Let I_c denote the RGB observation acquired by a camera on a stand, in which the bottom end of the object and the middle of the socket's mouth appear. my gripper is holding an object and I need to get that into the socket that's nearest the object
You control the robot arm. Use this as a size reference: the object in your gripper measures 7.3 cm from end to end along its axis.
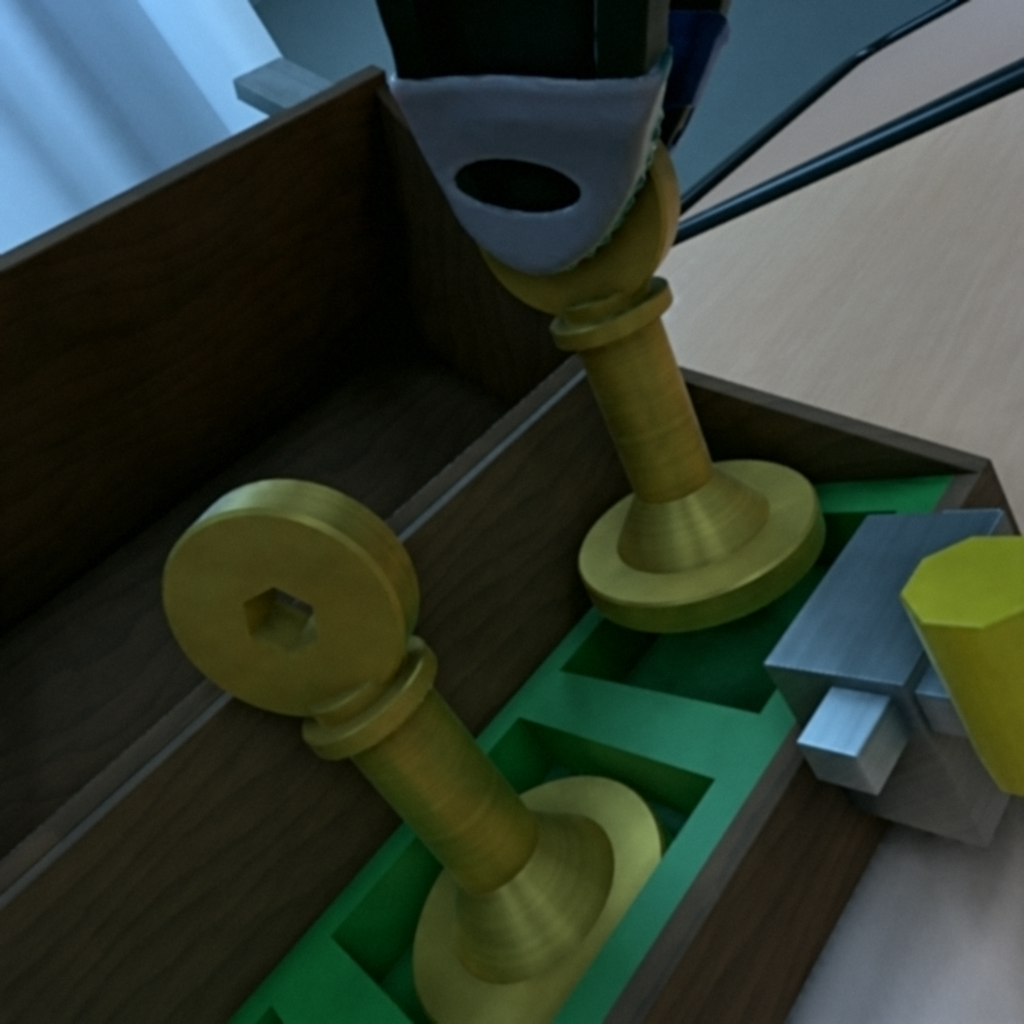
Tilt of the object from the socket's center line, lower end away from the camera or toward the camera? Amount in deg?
Away, 5°

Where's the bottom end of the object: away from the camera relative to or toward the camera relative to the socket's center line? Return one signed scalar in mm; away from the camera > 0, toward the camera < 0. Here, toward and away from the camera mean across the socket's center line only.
+5

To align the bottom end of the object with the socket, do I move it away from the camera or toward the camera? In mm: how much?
Toward, 5 mm

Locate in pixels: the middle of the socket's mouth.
(718, 595)

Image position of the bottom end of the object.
(701, 553)

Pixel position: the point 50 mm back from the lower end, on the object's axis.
(595, 273)

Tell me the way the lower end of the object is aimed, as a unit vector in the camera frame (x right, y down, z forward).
[0.40, 0.81, 0.42]

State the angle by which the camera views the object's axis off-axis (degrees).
57°

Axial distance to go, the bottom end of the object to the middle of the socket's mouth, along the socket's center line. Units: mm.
6 mm

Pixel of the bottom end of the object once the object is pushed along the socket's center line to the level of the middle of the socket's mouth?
(716, 579)

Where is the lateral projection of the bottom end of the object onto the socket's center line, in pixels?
(702, 568)
